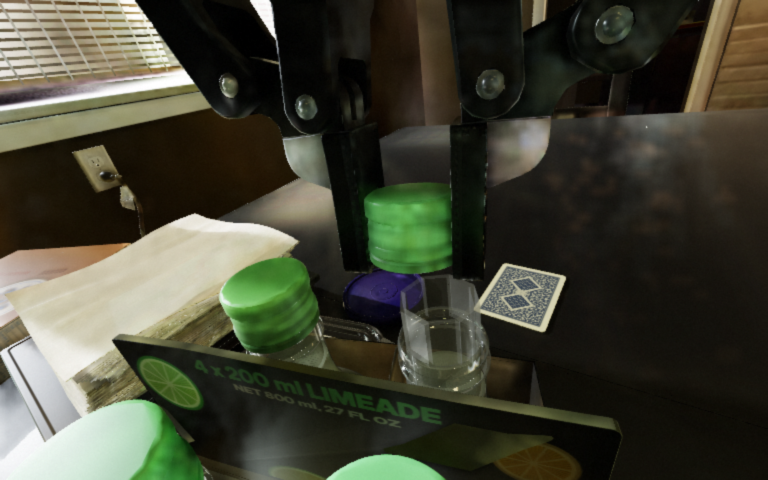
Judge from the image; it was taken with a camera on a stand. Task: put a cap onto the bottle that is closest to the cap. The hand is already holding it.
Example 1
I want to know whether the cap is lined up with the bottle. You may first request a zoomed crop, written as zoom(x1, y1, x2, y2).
zoom(310, 150, 520, 360)
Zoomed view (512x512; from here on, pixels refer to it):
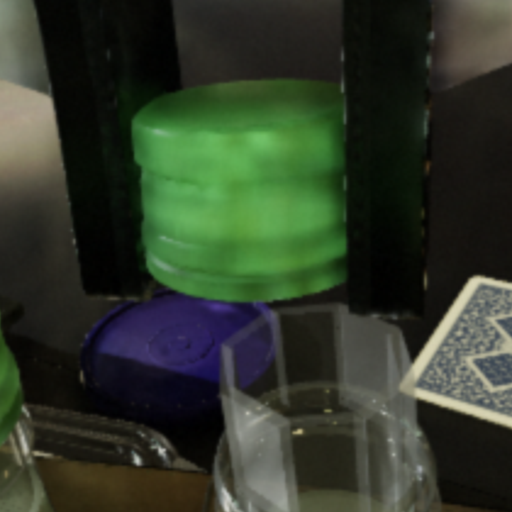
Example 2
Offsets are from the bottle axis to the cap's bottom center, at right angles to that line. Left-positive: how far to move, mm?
-4.5 mm
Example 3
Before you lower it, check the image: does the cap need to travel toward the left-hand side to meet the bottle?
No
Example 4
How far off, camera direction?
12.3 mm too far from the camera.
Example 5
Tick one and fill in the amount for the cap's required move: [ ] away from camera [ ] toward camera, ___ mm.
Toward camera, 12.3 mm
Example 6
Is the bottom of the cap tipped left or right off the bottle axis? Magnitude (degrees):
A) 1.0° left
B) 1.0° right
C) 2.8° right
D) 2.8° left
D
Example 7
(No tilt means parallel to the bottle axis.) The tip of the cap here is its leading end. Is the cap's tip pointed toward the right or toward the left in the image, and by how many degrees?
Toward the left, 2.8°
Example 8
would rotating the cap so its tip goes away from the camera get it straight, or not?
yes
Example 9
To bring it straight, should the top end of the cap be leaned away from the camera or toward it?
Lean it 8.6 degrees toward the camera.
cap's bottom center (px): (257, 253)
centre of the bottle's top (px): (311, 359)
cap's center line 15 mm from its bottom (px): (249, 123)
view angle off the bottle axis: 51.0°
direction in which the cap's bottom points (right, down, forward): [0.09, 0.94, 0.34]
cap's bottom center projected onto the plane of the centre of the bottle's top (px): (262, 294)
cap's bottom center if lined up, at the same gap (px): (307, 314)
